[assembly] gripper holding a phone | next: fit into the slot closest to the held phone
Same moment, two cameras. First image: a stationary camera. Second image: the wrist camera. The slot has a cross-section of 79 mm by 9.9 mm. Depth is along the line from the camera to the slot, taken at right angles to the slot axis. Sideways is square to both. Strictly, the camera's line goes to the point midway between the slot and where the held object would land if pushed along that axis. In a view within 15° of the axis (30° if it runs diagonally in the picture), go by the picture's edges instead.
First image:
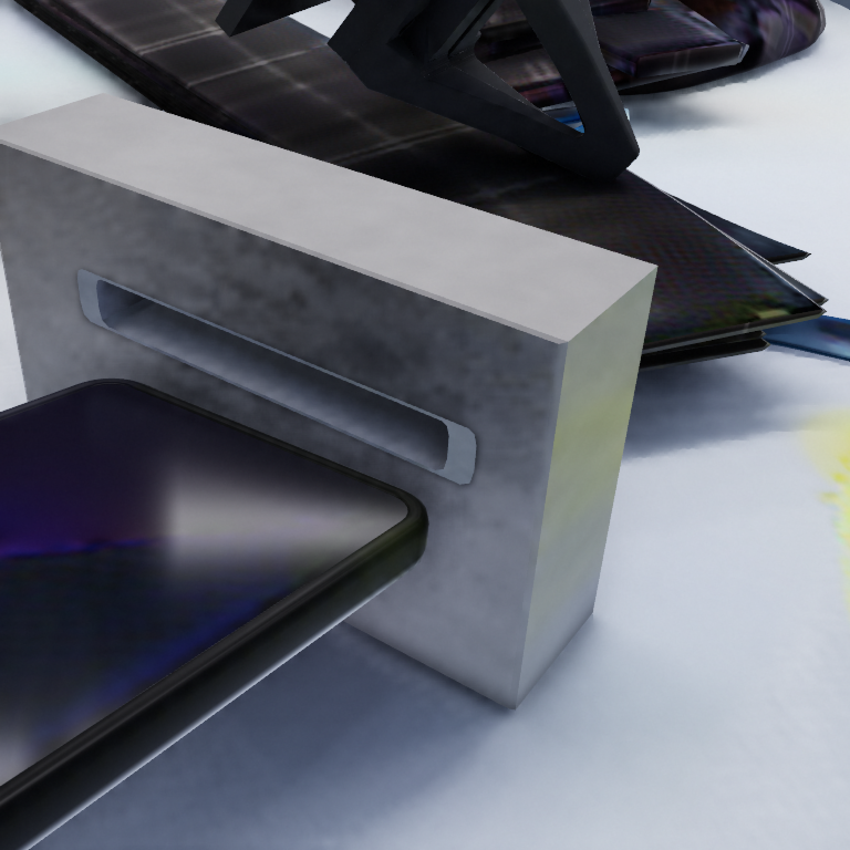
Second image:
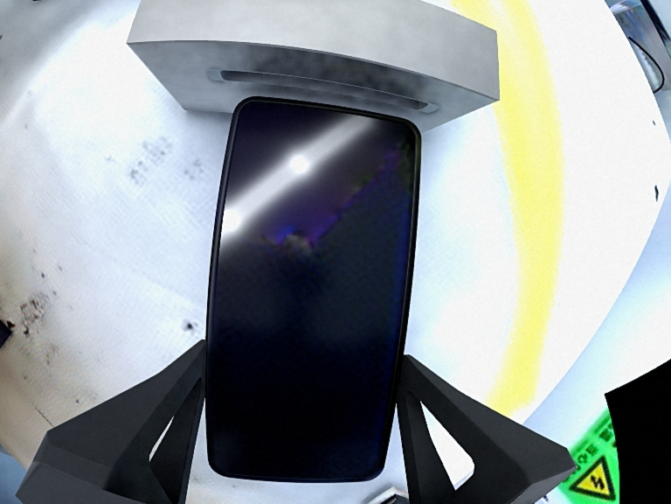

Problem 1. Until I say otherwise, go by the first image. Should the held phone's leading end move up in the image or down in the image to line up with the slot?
up

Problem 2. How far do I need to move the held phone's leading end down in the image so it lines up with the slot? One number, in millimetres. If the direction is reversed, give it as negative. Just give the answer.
-13

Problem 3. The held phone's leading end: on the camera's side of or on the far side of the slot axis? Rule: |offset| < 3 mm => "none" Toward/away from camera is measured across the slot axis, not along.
far side

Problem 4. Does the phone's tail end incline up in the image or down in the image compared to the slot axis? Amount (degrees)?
6.8° up

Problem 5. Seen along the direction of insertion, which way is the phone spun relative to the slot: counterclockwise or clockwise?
It's spun counterclockwise.

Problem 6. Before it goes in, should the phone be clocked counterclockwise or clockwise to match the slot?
clockwise

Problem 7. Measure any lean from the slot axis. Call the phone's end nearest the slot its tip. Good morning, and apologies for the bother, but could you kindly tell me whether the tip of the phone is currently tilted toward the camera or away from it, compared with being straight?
Away

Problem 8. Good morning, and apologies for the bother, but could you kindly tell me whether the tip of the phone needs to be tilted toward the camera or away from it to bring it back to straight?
Toward
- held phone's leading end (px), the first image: [266, 450]
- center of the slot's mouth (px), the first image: [257, 368]
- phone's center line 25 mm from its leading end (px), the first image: [162, 502]
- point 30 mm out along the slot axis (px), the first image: [130, 447]
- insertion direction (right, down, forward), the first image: [0.55, -0.45, 0.70]
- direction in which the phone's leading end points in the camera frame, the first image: [0.56, -0.31, 0.77]
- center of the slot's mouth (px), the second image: [327, 86]
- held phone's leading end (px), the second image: [331, 107]
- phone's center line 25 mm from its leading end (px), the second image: [324, 164]
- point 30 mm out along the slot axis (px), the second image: [318, 163]
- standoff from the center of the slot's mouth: 3 mm
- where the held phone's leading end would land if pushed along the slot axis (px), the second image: [332, 100]
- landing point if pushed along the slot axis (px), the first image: [279, 441]

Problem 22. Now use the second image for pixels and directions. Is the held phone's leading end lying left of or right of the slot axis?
right

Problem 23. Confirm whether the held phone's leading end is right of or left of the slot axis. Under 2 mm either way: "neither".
right
